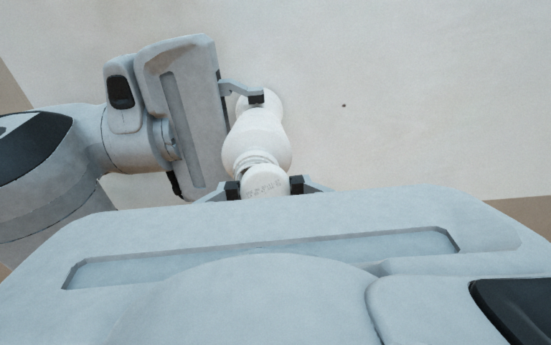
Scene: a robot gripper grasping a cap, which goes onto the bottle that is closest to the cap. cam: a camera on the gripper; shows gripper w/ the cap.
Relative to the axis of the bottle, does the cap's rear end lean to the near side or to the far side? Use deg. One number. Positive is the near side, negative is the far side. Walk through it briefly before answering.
If it were straight, the cap would be seen about 37° from end-on
It's seen about 25° from end-on
Its rear end leans 37 - 25 = 12° to the near side, so its leading end points to the far side
=> +12
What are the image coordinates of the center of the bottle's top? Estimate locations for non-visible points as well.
(255, 182)
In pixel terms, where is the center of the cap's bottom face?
(265, 186)
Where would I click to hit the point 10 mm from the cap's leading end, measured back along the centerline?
(265, 191)
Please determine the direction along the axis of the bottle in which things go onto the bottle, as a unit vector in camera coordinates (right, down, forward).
[-0.04, -0.55, 0.83]
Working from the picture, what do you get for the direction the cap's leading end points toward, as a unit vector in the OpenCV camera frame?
[-0.05, -0.37, 0.93]
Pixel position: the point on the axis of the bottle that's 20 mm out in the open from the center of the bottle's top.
(255, 198)
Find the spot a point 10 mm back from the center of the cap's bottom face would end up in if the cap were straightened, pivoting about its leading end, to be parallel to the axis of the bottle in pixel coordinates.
(265, 194)
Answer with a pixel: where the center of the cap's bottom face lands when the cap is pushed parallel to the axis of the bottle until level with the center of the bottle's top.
(265, 181)
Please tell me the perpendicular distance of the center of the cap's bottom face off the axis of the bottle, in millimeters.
7.6 mm
